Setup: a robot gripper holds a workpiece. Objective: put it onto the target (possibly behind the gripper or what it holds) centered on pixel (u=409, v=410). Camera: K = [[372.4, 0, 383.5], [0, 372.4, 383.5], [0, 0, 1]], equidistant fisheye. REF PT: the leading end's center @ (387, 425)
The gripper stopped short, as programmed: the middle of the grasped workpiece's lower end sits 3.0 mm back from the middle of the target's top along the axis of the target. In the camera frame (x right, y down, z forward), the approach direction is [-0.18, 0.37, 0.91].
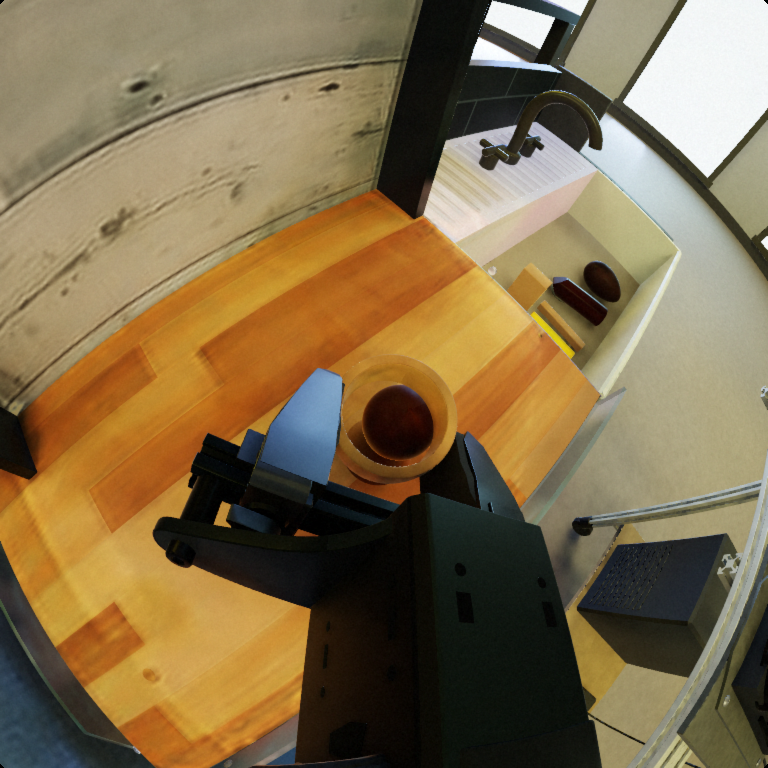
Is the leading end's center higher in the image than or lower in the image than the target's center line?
Lower

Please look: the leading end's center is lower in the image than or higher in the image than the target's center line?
Lower
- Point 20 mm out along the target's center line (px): (425, 390)
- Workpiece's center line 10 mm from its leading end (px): (392, 417)

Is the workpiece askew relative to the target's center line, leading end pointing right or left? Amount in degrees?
0 deg

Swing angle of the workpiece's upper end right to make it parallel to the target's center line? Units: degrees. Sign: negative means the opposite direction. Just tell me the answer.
0
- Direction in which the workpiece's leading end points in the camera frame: [-0.17, 0.36, 0.92]

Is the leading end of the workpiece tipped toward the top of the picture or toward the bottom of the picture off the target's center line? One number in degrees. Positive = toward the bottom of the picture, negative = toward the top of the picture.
-1
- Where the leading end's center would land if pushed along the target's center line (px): (385, 427)
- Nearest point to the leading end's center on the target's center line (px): (411, 407)
